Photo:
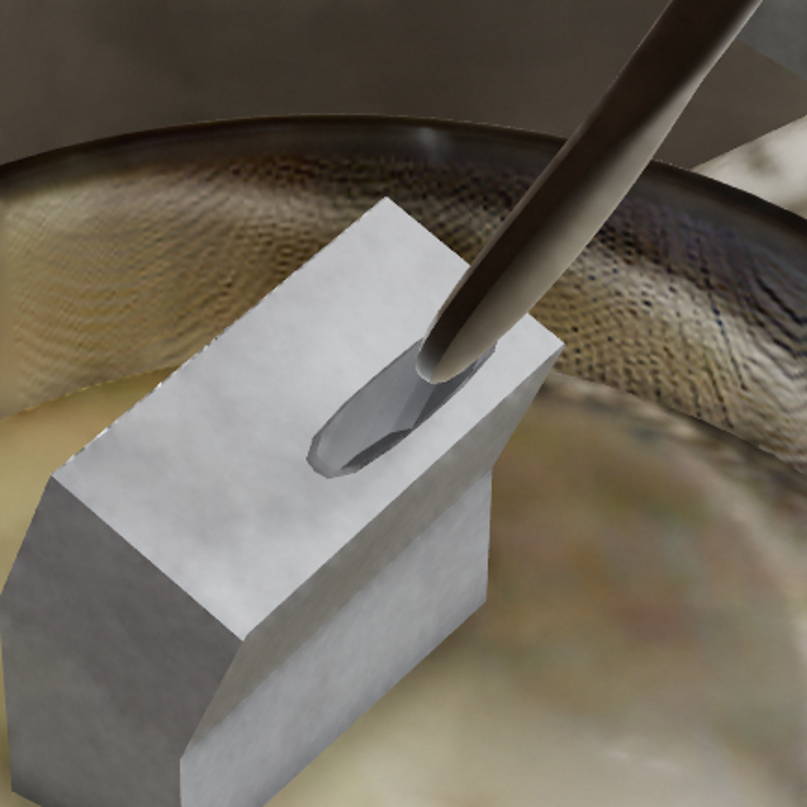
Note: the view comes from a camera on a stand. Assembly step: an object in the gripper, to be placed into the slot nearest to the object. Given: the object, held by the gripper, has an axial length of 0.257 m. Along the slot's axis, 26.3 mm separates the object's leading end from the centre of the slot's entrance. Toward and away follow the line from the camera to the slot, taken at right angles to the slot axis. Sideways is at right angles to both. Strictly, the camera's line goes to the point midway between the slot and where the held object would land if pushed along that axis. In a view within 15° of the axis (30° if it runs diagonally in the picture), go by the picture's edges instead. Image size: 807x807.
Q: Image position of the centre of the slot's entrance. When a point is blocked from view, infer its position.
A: [405, 393]
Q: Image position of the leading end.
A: [454, 357]
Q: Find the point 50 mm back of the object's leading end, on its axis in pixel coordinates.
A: [612, 148]
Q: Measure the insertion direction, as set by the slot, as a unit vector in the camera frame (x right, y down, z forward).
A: [-0.27, 0.53, 0.80]
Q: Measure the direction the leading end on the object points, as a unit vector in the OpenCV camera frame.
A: [-0.35, 0.48, 0.80]
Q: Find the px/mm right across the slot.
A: 6.8
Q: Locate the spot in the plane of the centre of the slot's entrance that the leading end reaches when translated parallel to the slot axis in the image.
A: [395, 464]
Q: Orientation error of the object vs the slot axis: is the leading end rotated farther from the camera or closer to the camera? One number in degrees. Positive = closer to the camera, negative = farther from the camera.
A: -1
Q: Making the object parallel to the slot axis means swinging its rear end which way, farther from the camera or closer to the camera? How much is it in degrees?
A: farther, 1°
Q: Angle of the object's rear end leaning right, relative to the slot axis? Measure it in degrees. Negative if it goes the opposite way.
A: 5
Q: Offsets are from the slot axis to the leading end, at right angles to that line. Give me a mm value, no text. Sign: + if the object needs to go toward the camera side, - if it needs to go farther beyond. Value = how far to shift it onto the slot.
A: -12.9
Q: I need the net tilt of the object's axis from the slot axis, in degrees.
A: 5°
